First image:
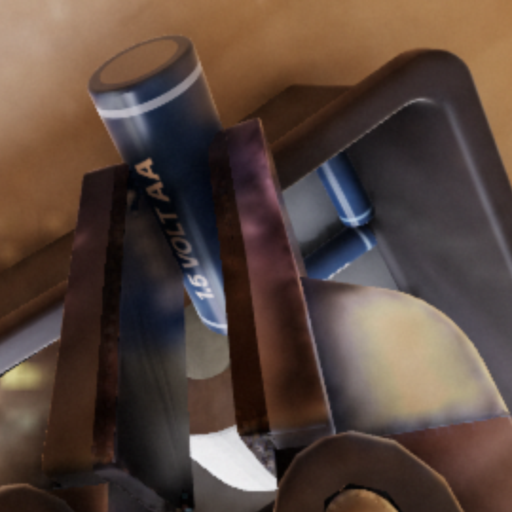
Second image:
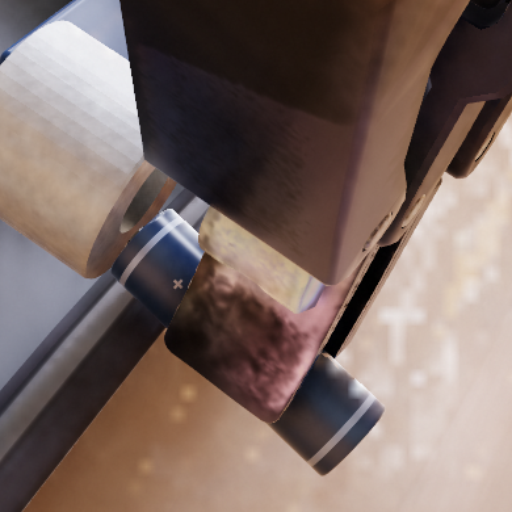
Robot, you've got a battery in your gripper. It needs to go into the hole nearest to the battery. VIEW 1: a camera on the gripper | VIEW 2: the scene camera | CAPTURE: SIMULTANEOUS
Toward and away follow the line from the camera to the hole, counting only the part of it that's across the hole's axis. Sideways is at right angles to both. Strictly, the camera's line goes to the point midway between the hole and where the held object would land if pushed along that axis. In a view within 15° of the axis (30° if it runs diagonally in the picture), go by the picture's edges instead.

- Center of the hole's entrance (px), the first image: [205, 335]
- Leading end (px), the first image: [239, 304]
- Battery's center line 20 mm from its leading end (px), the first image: [204, 222]
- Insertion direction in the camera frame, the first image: [0.46, 0.68, 0.58]
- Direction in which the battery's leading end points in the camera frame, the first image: [0.34, 0.77, 0.53]
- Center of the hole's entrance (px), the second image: [146, 195]
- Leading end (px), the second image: [135, 236]
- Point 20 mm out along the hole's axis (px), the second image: [244, 262]
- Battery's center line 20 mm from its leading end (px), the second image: [224, 320]
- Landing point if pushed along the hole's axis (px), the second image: [118, 224]
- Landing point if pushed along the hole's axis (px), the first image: [246, 314]
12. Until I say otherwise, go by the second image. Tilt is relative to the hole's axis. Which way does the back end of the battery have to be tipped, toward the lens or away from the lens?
Away from the lens
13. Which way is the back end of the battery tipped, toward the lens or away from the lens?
Toward the lens
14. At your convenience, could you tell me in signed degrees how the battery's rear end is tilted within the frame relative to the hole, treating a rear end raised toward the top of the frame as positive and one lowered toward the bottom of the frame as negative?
-9°
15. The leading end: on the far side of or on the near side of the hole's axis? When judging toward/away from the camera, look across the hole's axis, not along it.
Near side
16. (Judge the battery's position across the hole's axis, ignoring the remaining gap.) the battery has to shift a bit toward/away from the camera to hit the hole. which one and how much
away, 5.3 mm
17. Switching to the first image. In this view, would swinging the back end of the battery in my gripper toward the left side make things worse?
No
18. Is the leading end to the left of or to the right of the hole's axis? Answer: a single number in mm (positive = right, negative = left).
8.2
